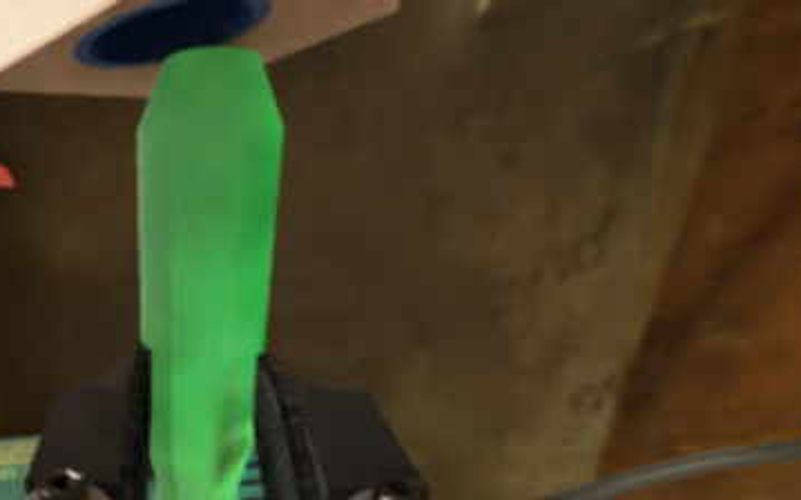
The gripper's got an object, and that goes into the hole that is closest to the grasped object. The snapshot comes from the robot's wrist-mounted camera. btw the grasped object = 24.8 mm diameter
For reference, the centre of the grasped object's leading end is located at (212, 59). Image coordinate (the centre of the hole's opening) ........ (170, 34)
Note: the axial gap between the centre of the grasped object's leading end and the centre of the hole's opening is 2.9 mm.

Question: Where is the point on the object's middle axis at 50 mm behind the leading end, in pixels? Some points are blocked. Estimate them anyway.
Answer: (201, 354)
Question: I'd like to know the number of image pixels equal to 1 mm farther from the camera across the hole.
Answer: 1.9
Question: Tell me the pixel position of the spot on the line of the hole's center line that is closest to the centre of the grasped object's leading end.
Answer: (173, 55)
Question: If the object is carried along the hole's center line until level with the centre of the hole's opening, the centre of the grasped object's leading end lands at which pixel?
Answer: (209, 40)
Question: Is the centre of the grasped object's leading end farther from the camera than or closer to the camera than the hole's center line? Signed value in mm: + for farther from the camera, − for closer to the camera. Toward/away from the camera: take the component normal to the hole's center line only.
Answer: +8.5
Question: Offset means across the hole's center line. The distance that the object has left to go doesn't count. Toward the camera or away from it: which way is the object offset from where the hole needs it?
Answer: Away
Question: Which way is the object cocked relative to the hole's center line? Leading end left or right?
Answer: right
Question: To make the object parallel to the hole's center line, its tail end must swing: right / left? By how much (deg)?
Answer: right, 10 deg
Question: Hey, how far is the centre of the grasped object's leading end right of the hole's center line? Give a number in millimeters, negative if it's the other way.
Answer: +6.0
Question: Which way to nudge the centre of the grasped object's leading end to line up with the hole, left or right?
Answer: left
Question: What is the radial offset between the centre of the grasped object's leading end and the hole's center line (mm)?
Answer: 10.4 mm
